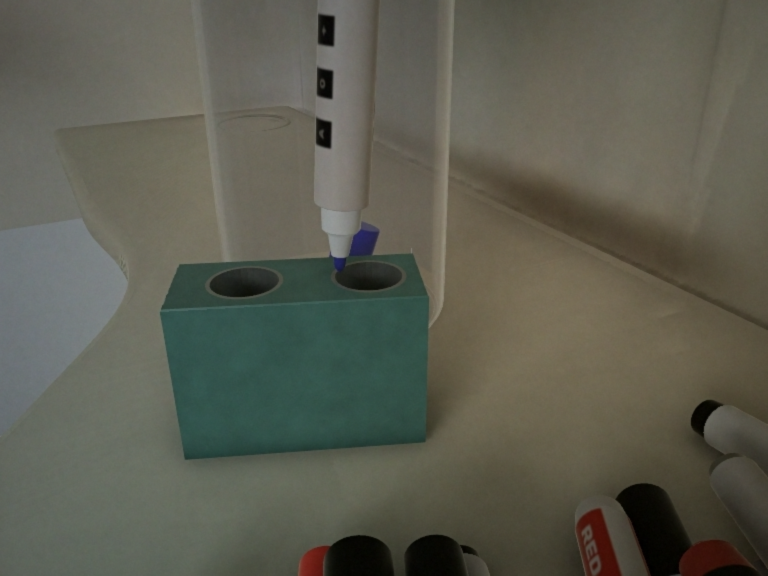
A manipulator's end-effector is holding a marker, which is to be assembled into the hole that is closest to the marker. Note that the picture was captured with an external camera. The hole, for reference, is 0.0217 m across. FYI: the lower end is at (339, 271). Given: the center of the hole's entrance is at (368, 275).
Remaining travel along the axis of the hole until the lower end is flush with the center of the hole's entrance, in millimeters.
0.4 mm
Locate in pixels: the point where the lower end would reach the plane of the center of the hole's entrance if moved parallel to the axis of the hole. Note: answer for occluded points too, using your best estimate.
(339, 272)
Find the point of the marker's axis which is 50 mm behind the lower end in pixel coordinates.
(345, 116)
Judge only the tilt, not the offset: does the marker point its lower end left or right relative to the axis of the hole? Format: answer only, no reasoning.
left
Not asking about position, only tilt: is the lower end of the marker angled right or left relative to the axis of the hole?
left
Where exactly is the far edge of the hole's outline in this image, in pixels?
(367, 262)
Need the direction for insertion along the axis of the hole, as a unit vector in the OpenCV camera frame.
[0.01, 0.90, 0.44]
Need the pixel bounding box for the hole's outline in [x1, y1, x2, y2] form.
[334, 262, 402, 290]
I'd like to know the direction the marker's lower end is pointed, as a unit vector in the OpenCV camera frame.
[-0.06, 0.91, 0.42]
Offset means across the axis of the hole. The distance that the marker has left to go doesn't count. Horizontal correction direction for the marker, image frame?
right
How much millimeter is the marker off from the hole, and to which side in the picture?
9.4 mm to the left
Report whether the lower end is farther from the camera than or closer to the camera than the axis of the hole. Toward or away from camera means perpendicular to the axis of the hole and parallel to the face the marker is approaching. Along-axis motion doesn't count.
farther
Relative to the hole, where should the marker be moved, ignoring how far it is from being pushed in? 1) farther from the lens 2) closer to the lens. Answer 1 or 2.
2
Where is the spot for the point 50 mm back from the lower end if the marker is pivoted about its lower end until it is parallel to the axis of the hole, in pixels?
(333, 116)
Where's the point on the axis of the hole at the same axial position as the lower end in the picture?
(368, 274)
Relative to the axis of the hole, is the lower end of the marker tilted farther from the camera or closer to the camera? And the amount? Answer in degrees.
closer, 0.9 deg
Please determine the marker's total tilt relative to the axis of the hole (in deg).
4.0 deg
